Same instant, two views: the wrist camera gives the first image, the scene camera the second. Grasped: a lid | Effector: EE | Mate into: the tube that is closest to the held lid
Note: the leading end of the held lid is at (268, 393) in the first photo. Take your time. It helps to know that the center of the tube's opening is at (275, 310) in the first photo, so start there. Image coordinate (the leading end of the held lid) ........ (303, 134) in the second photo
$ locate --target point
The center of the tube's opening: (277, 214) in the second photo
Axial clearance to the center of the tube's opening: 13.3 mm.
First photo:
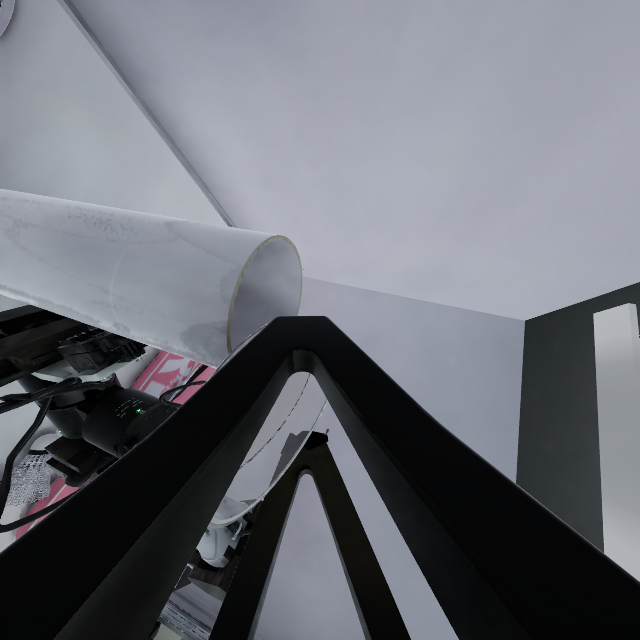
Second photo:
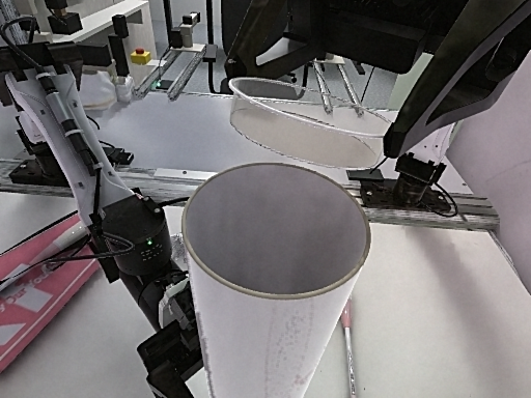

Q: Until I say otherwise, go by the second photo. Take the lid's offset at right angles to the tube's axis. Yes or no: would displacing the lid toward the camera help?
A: Yes

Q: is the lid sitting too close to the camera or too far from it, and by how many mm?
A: too far from the camera, 34.8 mm

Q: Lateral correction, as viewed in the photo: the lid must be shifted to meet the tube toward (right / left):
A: Left

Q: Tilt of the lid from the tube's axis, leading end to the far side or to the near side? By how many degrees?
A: 13° to the near side

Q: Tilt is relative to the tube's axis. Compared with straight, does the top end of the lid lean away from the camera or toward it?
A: away

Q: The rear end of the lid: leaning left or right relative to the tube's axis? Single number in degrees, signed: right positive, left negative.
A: 8
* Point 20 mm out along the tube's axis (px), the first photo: (316, 320)
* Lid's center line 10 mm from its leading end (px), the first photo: (289, 408)
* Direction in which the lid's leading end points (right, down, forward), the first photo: [-0.83, -0.36, 0.42]
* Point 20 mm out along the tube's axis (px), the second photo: (283, 168)
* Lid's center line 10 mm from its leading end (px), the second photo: (311, 110)
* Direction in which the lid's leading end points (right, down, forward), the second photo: [-0.24, 0.84, 0.48]
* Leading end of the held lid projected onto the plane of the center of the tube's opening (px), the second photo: (298, 162)
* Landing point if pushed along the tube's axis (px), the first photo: (237, 383)

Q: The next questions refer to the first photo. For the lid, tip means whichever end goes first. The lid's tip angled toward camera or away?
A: away

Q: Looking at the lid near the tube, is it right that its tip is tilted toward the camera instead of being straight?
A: No
